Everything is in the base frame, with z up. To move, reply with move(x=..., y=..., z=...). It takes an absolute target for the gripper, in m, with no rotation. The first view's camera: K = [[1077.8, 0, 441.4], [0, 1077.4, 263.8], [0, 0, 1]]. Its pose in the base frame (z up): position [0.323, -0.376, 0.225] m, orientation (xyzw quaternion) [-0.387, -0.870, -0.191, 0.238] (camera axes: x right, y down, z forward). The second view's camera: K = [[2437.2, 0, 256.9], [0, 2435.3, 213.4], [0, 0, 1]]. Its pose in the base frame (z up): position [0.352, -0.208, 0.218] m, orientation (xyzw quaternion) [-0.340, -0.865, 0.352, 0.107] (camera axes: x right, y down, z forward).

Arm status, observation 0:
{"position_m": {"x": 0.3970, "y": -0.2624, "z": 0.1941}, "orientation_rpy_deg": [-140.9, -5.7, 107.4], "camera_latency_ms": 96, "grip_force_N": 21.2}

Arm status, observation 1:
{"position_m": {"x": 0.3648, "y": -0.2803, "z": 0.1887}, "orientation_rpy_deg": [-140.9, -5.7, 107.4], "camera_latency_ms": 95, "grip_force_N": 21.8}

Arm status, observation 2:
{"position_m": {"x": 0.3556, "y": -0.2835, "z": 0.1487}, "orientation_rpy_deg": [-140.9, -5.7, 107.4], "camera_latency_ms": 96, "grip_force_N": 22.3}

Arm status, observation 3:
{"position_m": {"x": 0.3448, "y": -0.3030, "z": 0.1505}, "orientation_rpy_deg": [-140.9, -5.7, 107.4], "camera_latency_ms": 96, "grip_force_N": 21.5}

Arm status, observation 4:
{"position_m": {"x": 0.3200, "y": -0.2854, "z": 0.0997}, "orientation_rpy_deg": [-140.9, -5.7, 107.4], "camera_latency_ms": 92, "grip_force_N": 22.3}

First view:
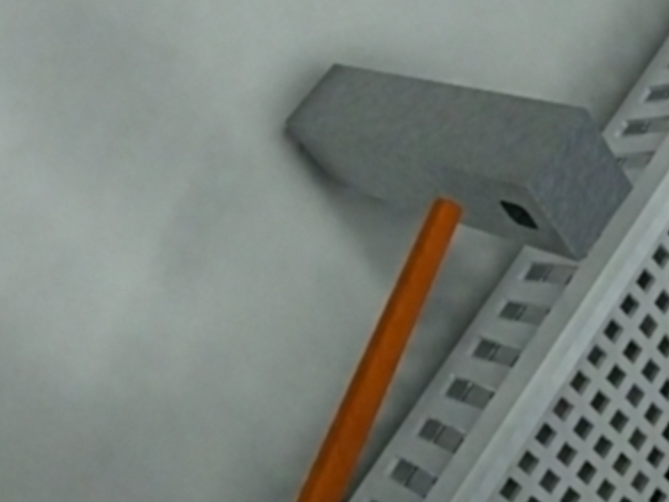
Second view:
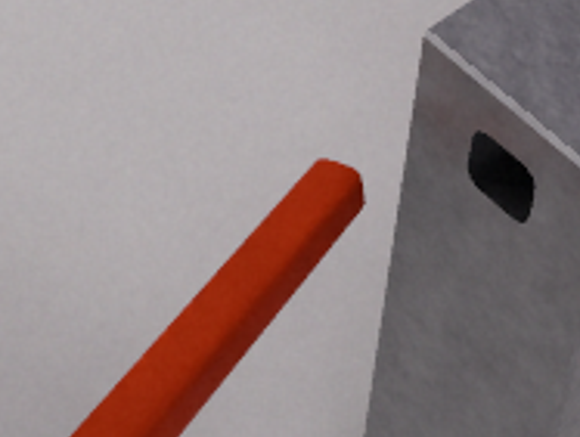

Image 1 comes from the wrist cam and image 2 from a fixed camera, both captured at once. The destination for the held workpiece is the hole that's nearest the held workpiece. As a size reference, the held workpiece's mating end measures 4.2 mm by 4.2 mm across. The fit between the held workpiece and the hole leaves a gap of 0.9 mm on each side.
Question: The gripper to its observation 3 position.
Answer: move(x=0.3448, y=-0.3030, z=0.1505)
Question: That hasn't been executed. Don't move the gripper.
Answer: move(x=0.3200, y=-0.2854, z=0.0997)
